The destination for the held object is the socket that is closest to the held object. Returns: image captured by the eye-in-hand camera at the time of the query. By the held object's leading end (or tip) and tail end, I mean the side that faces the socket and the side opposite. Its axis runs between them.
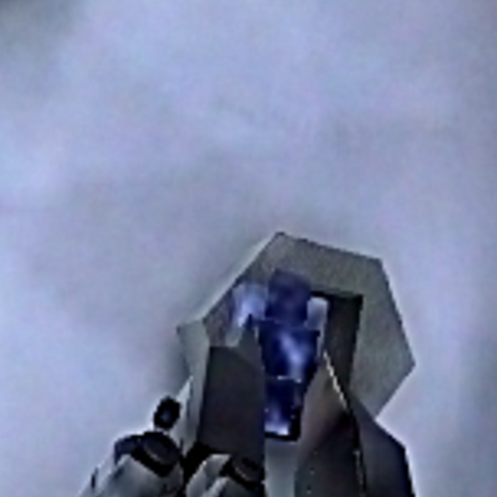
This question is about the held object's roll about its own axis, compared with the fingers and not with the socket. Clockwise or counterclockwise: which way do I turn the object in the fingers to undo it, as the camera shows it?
clockwise
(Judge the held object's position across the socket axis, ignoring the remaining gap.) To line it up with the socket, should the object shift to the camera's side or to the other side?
the other side
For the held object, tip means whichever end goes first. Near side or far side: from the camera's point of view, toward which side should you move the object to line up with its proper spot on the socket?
Far side
